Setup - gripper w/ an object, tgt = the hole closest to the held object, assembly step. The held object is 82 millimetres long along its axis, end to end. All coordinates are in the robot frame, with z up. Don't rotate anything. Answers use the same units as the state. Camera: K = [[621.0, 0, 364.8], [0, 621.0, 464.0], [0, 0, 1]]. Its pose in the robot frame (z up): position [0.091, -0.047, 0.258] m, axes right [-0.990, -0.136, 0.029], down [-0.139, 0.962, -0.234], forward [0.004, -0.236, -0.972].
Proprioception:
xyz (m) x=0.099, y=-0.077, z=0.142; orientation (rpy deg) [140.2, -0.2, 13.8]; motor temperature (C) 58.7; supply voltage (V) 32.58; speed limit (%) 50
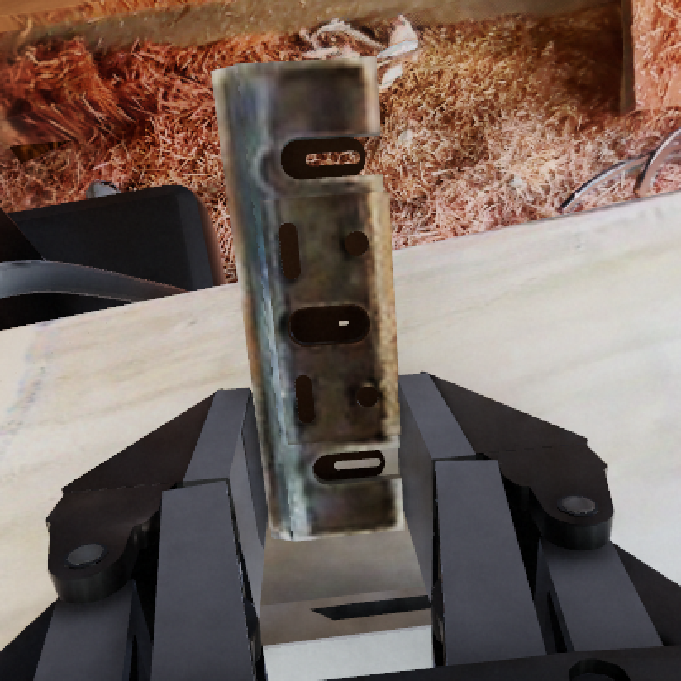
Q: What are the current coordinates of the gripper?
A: x=0.099, y=-0.077, z=0.142
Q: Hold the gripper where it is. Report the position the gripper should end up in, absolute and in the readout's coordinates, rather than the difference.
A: x=0.099, y=-0.077, z=0.142
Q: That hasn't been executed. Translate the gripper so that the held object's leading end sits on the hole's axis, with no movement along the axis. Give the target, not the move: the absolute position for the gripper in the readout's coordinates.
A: x=0.092, y=-0.078, z=0.144
